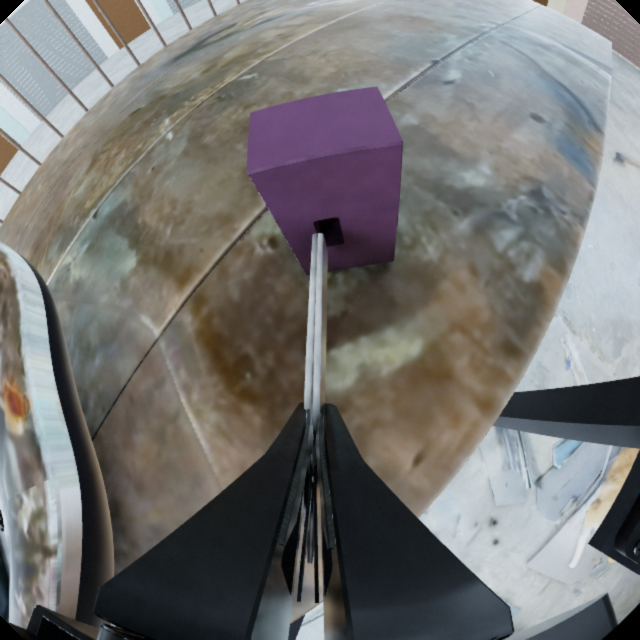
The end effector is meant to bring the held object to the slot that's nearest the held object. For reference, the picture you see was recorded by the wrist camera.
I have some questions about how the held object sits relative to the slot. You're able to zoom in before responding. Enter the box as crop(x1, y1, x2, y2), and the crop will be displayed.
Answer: crop(220, 190, 470, 440)
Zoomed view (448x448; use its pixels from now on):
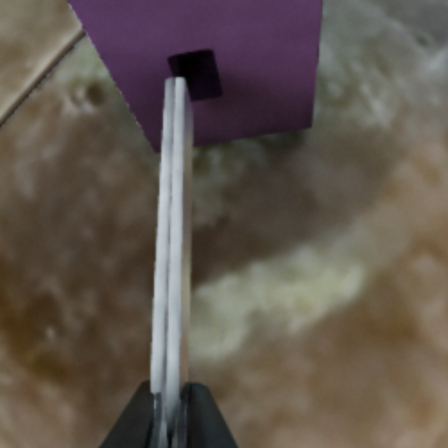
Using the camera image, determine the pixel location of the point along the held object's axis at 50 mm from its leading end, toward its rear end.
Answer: (171, 336)
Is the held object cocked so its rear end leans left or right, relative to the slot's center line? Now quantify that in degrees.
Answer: Left, 8.0°
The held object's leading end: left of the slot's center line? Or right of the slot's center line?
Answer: Left
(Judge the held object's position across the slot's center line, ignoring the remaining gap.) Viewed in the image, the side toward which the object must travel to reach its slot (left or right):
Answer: Right
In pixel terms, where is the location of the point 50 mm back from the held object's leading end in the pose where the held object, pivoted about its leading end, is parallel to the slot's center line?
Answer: (209, 334)
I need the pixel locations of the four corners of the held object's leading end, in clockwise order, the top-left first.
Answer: (165, 76), (185, 75), (193, 110), (175, 111)
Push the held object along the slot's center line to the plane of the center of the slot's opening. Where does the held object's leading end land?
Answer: (178, 79)
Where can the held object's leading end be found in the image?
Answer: (180, 94)
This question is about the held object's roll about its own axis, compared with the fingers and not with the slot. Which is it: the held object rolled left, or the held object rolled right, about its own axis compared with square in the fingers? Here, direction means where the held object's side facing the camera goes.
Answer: Left
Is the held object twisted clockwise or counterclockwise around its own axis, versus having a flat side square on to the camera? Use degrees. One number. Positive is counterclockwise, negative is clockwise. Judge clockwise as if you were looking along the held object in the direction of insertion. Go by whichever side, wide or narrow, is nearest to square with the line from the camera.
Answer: 8.8
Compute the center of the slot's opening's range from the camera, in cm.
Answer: 11.7 cm
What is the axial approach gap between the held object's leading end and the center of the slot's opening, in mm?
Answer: 4 mm
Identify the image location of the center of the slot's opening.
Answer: (196, 77)
